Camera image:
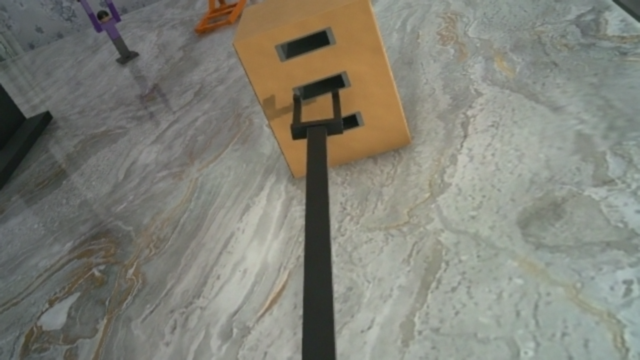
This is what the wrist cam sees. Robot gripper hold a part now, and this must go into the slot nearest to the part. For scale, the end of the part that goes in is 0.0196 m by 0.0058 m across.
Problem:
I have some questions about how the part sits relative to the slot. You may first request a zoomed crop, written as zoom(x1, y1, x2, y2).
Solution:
zoom(210, 10, 410, 210)
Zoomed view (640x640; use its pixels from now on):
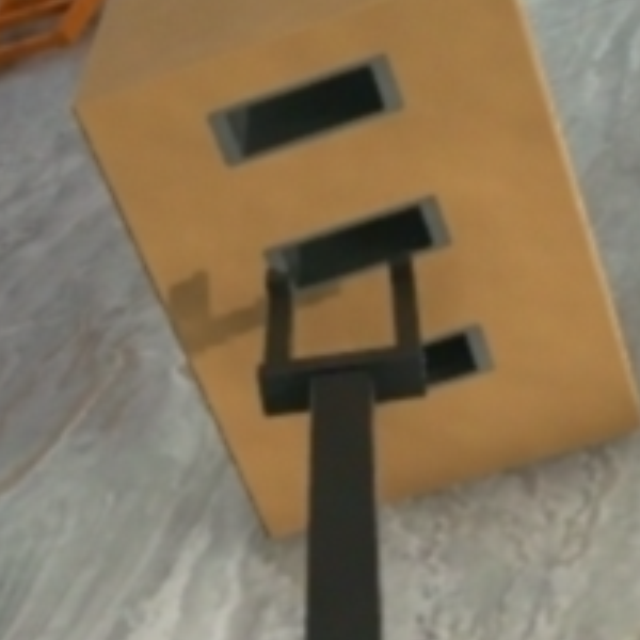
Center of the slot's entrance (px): [357, 247]
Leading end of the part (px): [341, 277]
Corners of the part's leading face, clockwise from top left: [265, 267], [411, 247], [416, 288], [272, 307]
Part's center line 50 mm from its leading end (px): [342, 448]
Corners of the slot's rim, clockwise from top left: [280, 249], [419, 204], [434, 245], [296, 290]
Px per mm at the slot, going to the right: 7.2
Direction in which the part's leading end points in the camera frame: [-0.01, -0.50, 0.86]
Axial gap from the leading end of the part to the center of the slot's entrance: 9 mm
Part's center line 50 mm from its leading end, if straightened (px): [342, 476]
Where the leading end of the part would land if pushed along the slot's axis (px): [340, 247]
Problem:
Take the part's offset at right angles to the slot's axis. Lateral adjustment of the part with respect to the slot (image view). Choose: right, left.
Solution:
Right
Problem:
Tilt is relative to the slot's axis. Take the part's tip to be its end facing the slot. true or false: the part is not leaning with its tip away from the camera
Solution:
false
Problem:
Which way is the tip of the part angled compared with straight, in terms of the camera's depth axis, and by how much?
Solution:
Away from the camera, 4°
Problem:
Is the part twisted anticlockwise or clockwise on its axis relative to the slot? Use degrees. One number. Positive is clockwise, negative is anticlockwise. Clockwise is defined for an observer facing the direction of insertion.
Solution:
12
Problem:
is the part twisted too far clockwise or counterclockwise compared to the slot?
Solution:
clockwise
